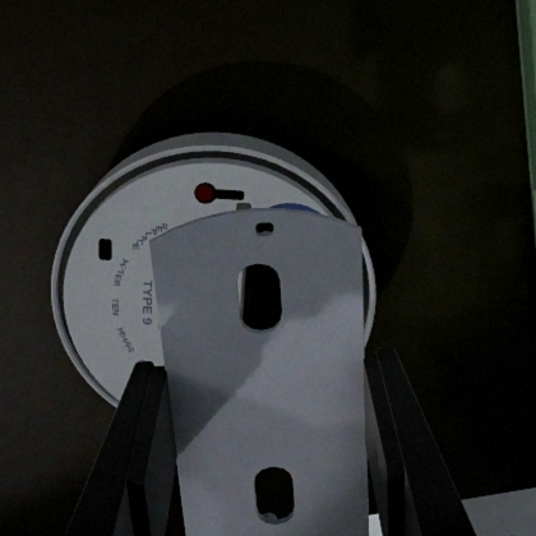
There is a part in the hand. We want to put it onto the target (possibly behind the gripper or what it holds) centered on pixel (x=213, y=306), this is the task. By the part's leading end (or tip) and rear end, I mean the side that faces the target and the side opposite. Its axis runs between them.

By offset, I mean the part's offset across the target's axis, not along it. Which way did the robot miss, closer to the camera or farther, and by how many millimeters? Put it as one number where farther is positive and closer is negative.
-17.7 mm

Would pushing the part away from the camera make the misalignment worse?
No

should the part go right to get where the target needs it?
no

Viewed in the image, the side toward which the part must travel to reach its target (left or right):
Left

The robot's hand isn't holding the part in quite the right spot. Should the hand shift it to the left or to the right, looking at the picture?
It should shift it to the left.
